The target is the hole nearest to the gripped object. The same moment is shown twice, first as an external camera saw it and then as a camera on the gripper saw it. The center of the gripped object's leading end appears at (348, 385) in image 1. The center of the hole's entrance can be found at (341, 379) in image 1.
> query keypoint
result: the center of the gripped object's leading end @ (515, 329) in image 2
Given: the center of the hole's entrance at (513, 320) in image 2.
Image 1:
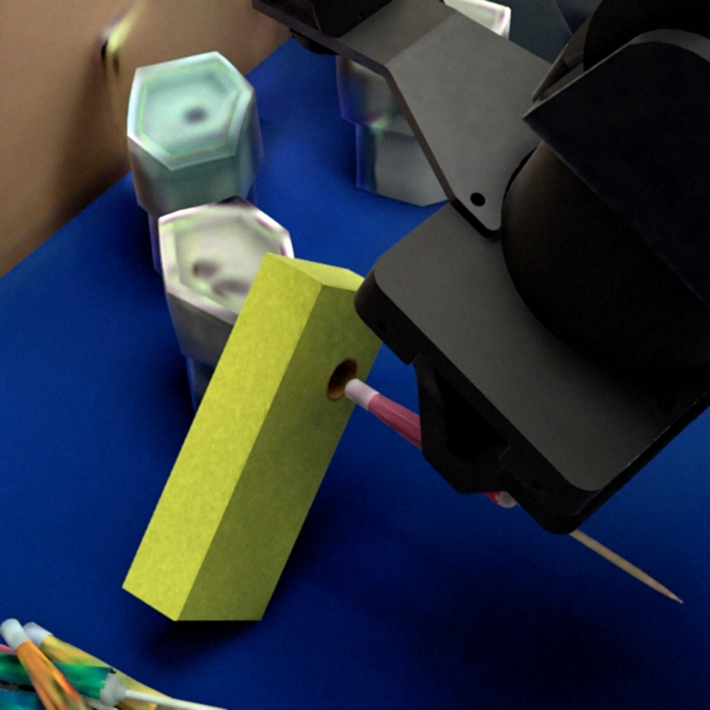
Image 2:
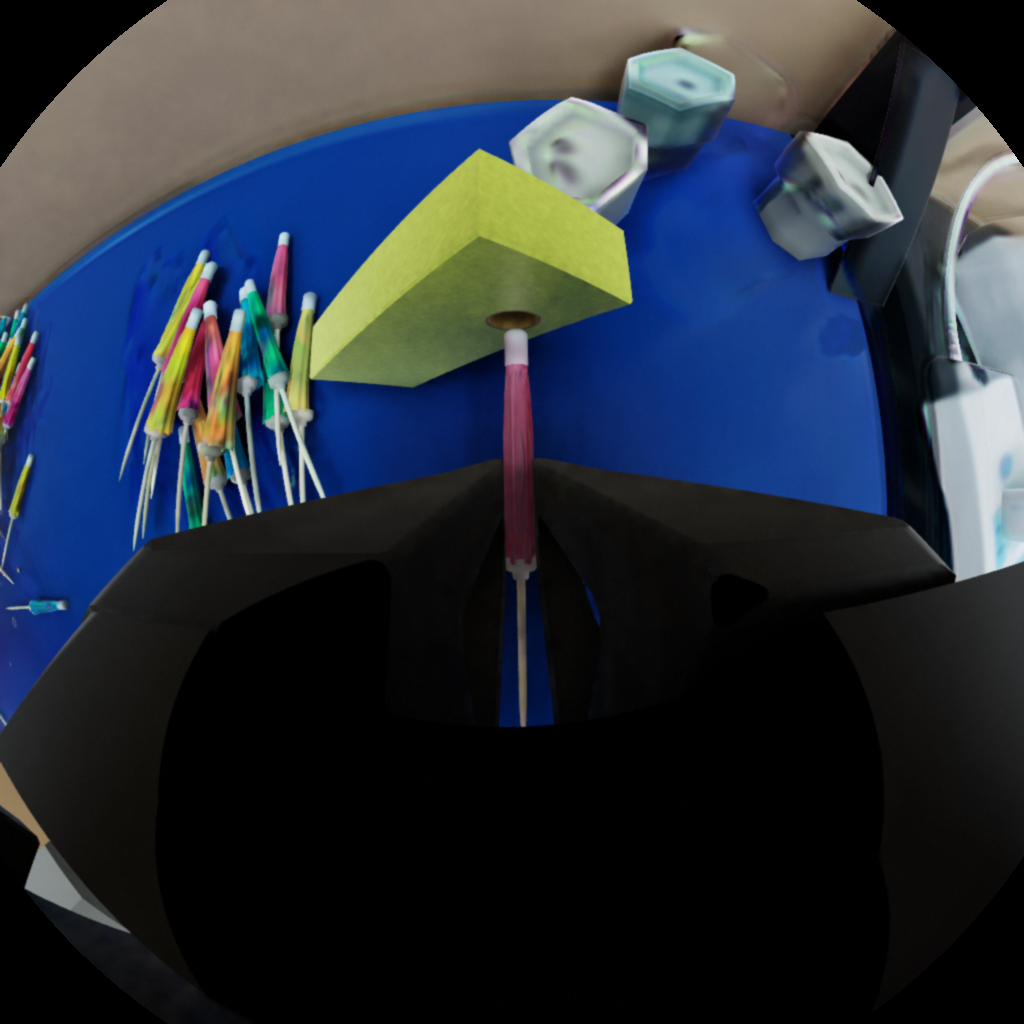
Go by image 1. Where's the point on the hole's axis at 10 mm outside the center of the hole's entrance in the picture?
(372, 396)
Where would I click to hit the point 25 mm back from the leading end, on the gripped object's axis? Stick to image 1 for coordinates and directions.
(426, 436)
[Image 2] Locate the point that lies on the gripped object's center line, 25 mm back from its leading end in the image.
(518, 442)
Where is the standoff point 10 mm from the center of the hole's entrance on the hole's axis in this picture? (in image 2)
(514, 363)
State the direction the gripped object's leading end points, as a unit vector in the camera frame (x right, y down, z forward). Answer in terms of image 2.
[-0.02, -0.99, -0.16]
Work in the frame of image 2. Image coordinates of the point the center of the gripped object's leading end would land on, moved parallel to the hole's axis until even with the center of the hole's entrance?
(515, 323)
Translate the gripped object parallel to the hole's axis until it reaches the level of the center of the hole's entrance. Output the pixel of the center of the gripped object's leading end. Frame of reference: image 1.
(343, 382)
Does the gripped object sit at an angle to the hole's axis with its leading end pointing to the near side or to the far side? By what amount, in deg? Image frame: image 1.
4° to the near side
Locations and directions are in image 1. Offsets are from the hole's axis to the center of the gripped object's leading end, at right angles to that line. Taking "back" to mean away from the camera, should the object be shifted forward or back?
forward
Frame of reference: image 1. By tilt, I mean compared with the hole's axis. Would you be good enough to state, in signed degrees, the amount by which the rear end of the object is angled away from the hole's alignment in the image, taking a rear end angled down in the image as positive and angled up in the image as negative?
+4°
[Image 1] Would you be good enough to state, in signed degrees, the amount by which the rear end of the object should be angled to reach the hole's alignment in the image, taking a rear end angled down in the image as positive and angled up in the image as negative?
-4°
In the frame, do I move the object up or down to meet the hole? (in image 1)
up
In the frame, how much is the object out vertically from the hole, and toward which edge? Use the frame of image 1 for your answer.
1 mm, toward the bottom edge
